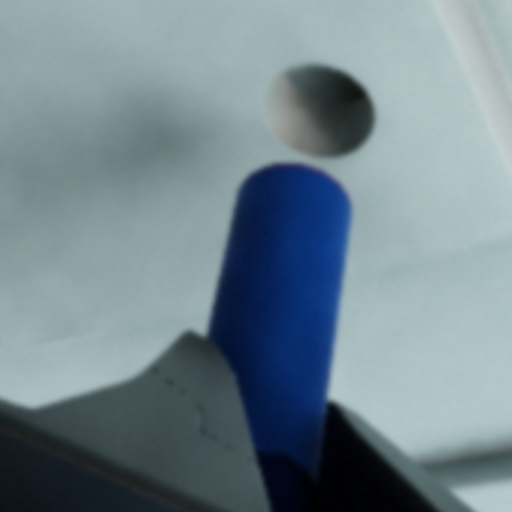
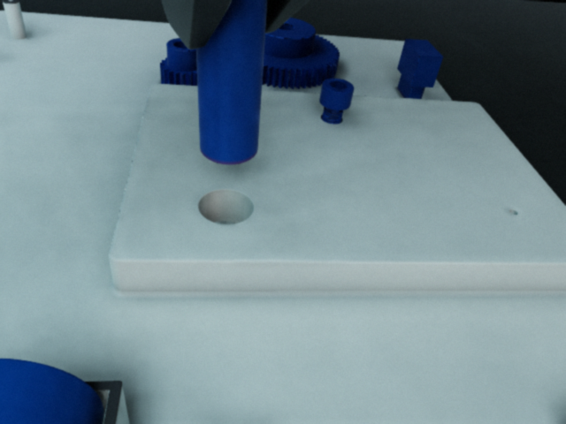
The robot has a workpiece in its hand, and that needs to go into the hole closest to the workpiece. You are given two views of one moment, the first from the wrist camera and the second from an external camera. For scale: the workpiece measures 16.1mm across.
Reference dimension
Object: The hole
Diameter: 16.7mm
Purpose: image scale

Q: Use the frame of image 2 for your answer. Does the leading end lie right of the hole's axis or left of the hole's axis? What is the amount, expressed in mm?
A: 0 mm
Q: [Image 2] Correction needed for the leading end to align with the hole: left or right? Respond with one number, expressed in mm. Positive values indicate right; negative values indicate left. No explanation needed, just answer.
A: 0
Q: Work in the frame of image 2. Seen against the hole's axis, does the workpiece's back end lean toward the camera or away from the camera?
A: Toward
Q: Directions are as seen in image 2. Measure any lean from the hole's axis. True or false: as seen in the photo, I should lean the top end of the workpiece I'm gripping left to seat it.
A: False
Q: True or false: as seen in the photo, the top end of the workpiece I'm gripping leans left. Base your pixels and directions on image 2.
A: True
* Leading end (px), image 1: (294, 206)
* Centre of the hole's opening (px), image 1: (317, 113)
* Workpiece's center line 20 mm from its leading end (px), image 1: (276, 309)
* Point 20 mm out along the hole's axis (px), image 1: (293, 201)
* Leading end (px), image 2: (229, 148)
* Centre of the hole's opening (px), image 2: (226, 205)
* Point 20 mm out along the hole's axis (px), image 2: (228, 151)
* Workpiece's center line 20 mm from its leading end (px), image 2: (229, 83)
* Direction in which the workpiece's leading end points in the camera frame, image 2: [-0.09, 0.73, 0.68]
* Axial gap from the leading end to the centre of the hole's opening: 21 mm
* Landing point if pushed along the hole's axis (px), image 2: (226, 206)
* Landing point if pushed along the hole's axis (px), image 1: (320, 112)
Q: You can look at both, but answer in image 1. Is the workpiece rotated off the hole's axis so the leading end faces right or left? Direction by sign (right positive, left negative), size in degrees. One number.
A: -4
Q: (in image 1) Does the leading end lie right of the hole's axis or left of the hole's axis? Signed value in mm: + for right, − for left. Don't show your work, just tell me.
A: 0
